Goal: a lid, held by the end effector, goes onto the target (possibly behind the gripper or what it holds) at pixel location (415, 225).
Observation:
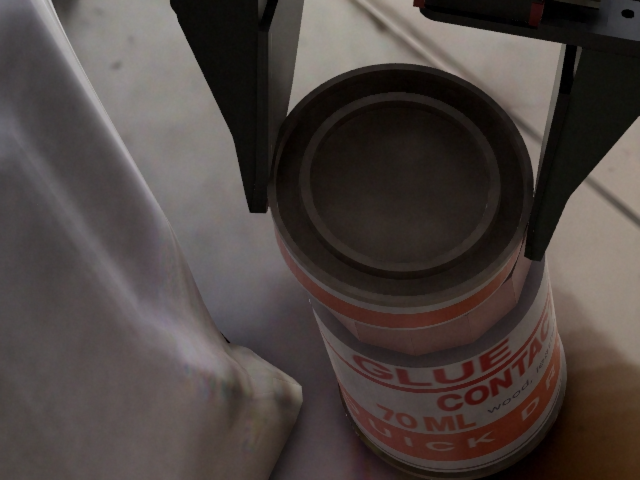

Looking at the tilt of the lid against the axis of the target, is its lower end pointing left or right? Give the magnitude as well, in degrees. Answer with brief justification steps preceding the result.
Lower end at [398, 214]
20 mm back along its center line: [400, 180]
If it were straight, that would be at [389, 178]
The difference has a component of 10.1 px right
At about 3.82 px/mm, that's 10.1 / 3.82 = 2.6 mm
Its top leans asin(2.6 / 20) = 7° that way, so its lower end points left
Answer: left, 7°

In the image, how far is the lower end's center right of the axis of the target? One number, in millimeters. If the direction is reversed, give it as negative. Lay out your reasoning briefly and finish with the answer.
Lower end at [398, 214], target at [415, 225]
Gap along the axis ≈ 5.7 mm
Pushed straight on, it lands at [400, 223]
Its miss has a component of 13.6 px left
Scale that way ≈ 3.7 px/mm
Offset = 13.6 / 3.7 = 3.7 mm
Answer: -3.7

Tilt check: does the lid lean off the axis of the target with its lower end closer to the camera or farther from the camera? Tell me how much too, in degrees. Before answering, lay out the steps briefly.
If it were straight, the lid would be seen about 29° from end-on
It's seen about 26° from end-on
Its top leans 29 - 26 = 3° closer to the camera, so its lower end points farther from the camera
Answer: farther, 3°

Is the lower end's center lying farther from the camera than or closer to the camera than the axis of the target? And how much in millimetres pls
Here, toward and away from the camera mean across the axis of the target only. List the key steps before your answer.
Lower end at [398, 214], target at [415, 225]
Gap along the axis ≈ 5.7 mm
Pushed straight on, it lands at [400, 223]
Its miss has a component of 5.2 px farther from the camera
Scale that way ≈ 3.25 px/mm
Offset = 5.2 / 3.25 = 1.6 mm
Answer: farther, 1.6 mm

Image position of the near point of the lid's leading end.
[425, 328]

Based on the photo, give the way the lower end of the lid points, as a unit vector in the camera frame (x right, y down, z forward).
[0.00, 0.43, 0.90]

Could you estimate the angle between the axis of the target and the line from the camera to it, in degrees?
28°
